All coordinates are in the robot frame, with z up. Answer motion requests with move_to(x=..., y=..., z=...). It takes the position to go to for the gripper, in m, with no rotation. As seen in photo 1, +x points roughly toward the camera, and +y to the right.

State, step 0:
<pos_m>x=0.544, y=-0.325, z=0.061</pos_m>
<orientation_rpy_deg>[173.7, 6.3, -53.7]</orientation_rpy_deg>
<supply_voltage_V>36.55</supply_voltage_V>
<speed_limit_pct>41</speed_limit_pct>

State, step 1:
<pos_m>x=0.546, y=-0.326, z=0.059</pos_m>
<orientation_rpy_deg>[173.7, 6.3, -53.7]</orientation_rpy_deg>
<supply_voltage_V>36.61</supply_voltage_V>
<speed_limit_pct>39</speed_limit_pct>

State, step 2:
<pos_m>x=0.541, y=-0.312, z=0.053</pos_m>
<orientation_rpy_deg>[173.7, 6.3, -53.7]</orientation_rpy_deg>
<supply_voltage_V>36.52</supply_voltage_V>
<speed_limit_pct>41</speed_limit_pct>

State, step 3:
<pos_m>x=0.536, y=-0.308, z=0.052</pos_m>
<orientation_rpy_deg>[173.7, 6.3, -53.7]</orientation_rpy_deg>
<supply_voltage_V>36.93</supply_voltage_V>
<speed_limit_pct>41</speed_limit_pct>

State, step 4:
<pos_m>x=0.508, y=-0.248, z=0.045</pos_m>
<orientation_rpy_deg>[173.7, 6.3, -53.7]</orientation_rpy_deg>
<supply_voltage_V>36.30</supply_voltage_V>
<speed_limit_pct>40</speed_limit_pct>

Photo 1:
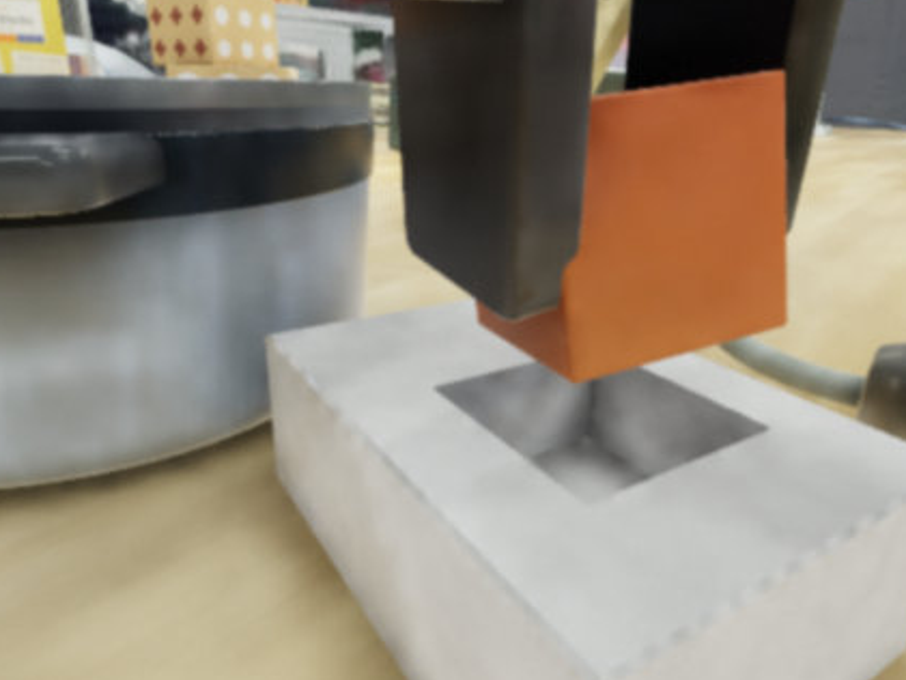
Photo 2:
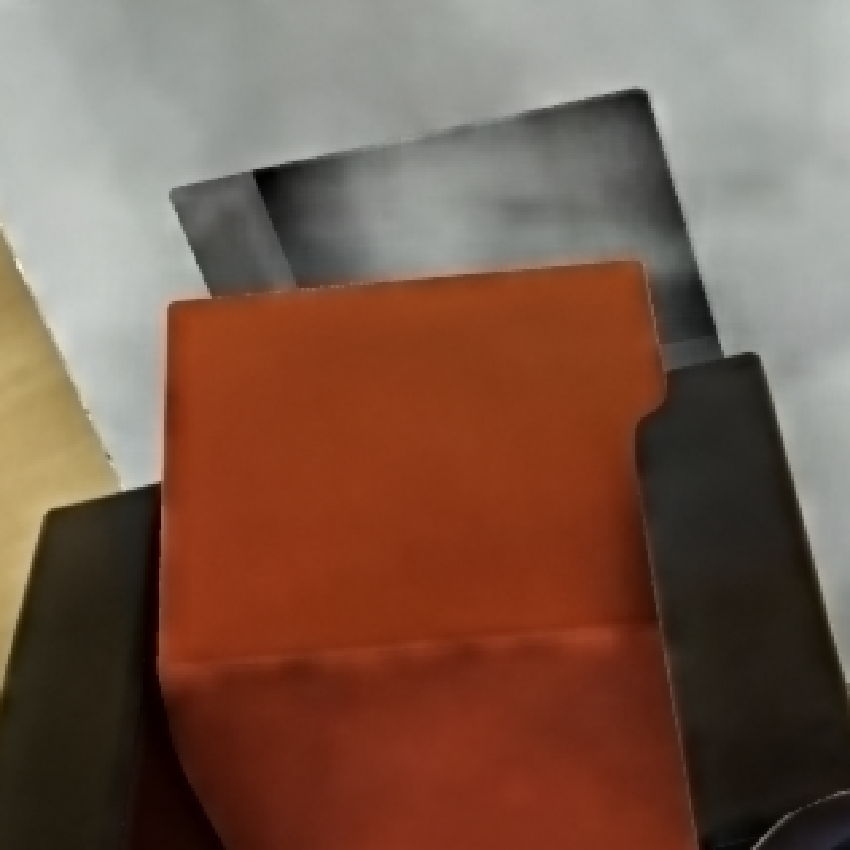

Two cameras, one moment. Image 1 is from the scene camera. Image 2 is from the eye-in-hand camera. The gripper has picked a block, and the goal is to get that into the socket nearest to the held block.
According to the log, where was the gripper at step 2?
x=0.541, y=-0.312, z=0.053

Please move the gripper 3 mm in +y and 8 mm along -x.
move_to(x=0.500, y=-0.245, z=0.045)

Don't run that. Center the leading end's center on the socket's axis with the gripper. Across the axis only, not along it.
move_to(x=0.509, y=-0.250, z=0.045)
